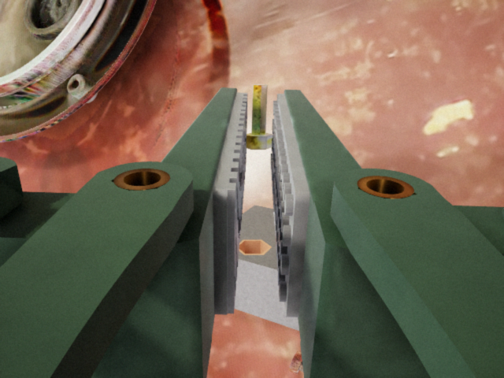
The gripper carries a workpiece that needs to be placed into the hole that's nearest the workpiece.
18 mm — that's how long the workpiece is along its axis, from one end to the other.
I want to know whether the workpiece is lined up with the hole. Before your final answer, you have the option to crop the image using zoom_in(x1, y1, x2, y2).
zoom_in(130, 30, 410, 310)
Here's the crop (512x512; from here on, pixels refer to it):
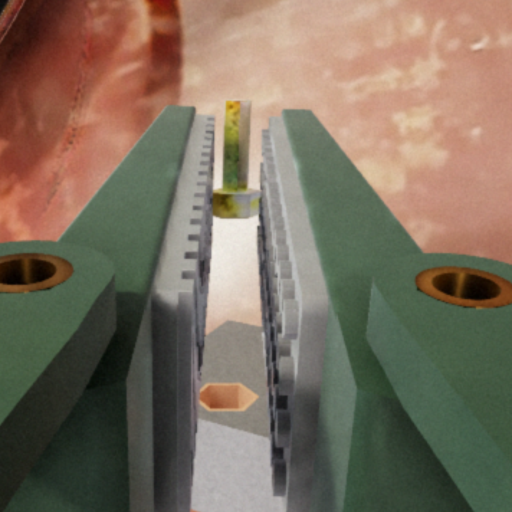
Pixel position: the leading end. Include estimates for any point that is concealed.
(234, 214)
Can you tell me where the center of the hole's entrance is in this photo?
(224, 396)
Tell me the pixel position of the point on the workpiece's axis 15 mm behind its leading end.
(233, 117)
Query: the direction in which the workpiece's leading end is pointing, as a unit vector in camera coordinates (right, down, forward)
[0.02, 0.96, 0.27]
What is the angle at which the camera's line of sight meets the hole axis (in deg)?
61°
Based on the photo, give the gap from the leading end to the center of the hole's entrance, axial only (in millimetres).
34.1 mm
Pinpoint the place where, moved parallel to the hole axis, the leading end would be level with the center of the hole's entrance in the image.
(236, 405)
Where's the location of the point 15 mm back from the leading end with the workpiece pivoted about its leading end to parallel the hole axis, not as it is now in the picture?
(233, 118)
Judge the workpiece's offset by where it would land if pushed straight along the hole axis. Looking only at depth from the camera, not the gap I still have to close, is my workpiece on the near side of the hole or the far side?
It's on the near side.
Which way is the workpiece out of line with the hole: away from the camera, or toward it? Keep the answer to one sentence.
It is out of line toward the camera.
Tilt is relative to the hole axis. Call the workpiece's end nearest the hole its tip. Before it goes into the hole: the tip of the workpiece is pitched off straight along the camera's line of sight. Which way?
Toward the lens
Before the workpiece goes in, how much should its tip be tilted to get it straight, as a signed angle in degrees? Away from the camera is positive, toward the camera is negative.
+5°
